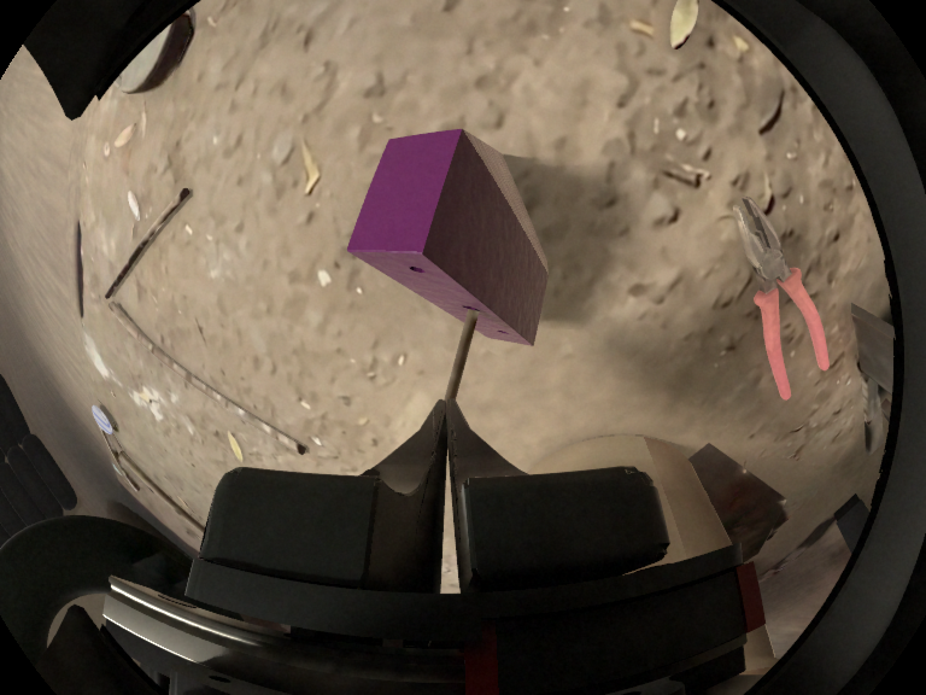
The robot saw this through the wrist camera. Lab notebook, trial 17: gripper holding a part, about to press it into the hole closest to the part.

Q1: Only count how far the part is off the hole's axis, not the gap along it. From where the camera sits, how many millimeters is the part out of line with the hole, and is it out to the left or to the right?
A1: 2 mm, to the right
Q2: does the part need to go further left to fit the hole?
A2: yes
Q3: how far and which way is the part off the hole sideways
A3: 2 mm right
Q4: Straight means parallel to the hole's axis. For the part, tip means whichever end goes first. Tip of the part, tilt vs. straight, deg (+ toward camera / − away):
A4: 9°
